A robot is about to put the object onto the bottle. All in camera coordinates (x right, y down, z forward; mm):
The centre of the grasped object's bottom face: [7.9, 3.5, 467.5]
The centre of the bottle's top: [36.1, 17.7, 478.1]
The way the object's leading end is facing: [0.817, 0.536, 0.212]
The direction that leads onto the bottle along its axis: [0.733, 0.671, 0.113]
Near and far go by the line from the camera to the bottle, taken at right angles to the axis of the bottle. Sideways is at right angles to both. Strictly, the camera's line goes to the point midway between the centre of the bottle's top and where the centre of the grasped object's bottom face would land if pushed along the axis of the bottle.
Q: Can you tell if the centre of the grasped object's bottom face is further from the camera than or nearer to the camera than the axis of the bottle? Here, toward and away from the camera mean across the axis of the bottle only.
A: nearer
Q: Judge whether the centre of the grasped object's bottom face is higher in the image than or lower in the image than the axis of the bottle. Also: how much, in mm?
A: lower, 8.5 mm
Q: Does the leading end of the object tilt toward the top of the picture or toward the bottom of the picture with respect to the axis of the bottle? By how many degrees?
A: up, 9°
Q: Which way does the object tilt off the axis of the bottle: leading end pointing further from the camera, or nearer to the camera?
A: further
